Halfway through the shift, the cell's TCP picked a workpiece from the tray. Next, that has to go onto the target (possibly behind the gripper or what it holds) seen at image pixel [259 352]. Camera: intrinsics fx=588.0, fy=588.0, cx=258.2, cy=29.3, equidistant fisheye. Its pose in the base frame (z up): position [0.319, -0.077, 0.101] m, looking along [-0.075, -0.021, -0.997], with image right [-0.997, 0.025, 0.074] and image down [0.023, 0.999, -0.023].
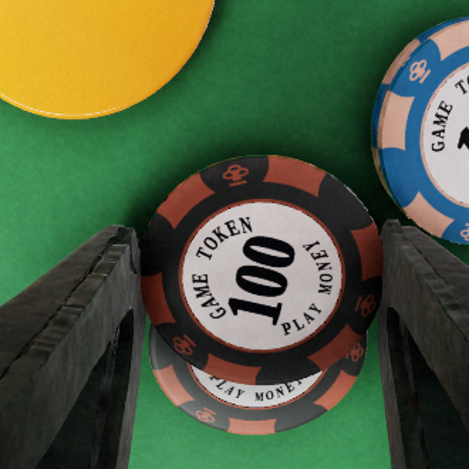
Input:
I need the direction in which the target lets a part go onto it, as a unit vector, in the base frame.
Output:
[0.00, 0.00, -1.00]
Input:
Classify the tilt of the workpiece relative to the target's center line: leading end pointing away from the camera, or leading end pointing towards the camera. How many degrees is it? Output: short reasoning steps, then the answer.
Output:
Leading end at [261, 273]
10 mm back along its center line: [262, 292]
If it were straight, that would be at [267, 298]
The difference has a component of 5.8 px towards the camera
At about 5.98 px/mm, that's 5.8 / 5.98 = 1.0 mm
Its back end leans asin(1.0 / 10) = 6° that way, so its leading end points away from the camera
Answer: 6 degrees away
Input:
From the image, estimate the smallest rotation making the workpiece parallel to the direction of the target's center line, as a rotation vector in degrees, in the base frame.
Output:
[-5, -4, 0]
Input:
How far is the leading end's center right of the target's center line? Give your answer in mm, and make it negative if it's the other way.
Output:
2.8
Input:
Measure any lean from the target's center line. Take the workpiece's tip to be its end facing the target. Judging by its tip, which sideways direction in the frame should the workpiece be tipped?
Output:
Left
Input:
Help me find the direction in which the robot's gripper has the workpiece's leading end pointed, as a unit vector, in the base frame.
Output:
[-0.07, 0.09, -0.99]
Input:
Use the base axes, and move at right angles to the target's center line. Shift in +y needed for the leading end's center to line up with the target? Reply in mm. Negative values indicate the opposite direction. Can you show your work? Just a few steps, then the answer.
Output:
Move right ≈ -2.8 mm, along [-0.99, -0.13, 0.00]
Move away from the camera ≈ 17.3 mm, along [-0.13, 0.99, 0.00]
y: -2.8 × -0.13 + 17.3 × 0.99 = 17.5 mm
Answer: 17.5
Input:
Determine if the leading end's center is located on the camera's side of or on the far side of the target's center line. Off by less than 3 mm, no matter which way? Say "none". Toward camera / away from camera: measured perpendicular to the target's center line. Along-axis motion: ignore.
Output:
camera's side
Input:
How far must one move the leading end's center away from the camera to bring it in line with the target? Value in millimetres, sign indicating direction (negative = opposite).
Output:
17.3
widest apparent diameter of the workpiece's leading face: 241 px
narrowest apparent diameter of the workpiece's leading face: 223 px
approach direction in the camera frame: [-0.07, 0.02, 1.00]
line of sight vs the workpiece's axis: 17 degrees
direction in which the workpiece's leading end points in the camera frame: [0.00, 0.11, 0.99]
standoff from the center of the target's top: 3.8 mm
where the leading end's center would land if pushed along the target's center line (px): [260, 264]
